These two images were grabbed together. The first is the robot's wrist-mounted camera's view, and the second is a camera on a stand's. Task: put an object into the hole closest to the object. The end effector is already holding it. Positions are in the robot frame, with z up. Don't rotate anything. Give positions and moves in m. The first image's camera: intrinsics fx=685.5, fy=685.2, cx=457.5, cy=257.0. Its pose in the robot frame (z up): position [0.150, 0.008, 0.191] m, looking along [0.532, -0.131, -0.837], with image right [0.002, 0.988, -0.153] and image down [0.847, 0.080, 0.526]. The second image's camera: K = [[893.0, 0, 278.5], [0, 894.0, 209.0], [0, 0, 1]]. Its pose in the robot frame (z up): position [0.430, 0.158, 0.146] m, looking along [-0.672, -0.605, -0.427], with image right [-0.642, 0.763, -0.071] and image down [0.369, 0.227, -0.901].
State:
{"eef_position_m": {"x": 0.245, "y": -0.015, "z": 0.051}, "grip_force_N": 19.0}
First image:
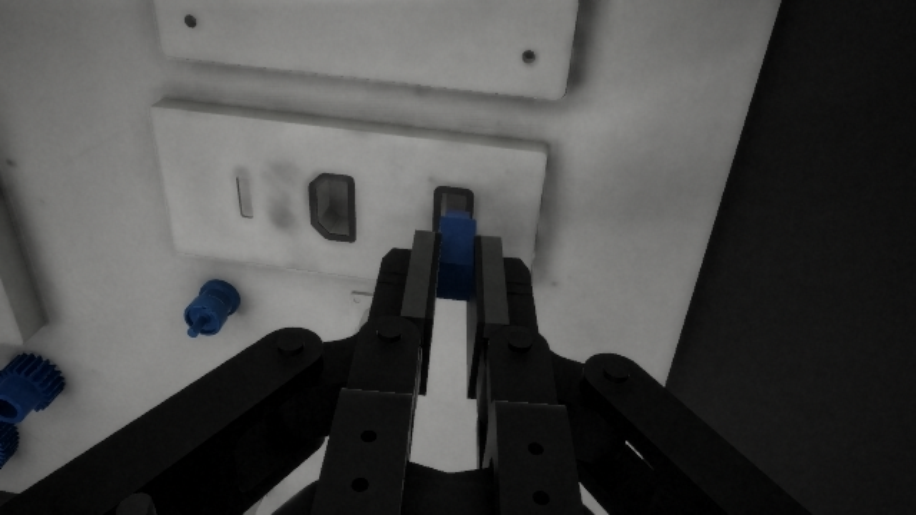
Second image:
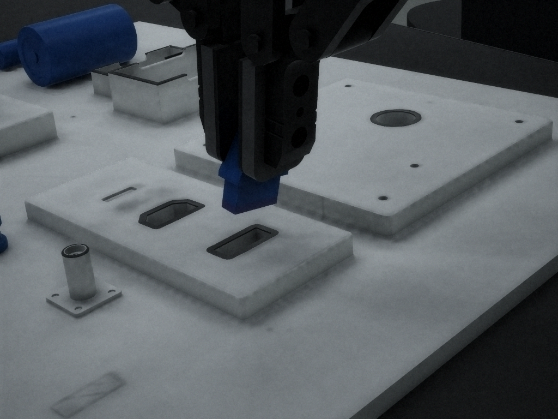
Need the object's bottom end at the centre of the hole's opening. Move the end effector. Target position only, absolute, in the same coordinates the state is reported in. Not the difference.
{"x": 0.247, "y": -0.018, "z": 0.038}
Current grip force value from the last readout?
19.0 N
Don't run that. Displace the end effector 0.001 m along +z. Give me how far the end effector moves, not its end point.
{"x": 0.000, "y": 0.000, "z": 0.001}
